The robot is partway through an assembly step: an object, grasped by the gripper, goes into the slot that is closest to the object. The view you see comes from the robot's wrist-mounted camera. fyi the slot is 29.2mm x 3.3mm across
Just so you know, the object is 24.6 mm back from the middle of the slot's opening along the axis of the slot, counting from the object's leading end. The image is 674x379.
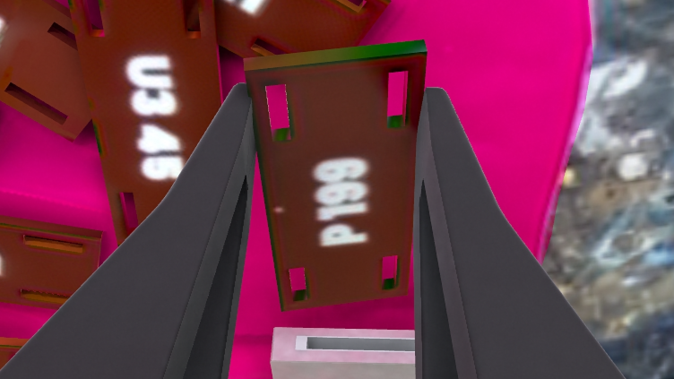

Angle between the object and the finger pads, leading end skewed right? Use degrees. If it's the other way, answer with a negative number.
+3
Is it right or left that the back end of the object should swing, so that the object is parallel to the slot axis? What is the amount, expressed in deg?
0°
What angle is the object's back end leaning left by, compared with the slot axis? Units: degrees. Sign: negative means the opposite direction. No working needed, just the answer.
0
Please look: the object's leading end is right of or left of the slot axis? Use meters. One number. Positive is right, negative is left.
-0.0049
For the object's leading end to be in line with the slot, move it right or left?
Right
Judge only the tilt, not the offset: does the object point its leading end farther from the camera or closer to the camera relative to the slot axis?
Farther
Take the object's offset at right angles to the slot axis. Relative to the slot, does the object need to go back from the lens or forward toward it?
Back from the lens, 1.9 mm.
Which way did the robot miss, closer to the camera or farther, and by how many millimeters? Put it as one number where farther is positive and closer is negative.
-1.9 mm
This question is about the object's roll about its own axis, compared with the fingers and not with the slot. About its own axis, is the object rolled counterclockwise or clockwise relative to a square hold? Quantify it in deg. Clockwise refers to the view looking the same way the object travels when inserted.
Counterclockwise, 10°
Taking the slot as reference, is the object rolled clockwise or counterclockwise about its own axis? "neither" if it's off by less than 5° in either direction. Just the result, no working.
Counterclockwise
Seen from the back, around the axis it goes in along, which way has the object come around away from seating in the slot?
Counterclockwise
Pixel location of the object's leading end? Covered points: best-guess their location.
(344, 298)
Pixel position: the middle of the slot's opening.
(366, 344)
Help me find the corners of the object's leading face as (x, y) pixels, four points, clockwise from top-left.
(280, 301), (405, 285), (407, 295), (281, 311)
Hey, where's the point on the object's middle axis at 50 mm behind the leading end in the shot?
(339, 167)
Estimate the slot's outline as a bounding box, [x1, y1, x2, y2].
[306, 337, 425, 351]
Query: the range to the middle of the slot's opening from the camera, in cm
23.0 cm
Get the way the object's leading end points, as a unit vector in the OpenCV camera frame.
[0.00, 0.62, 0.78]
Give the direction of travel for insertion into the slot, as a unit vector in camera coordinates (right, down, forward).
[0.01, 0.67, 0.74]
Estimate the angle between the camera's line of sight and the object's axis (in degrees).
28°
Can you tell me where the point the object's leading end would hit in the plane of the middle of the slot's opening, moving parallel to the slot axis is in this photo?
(346, 351)
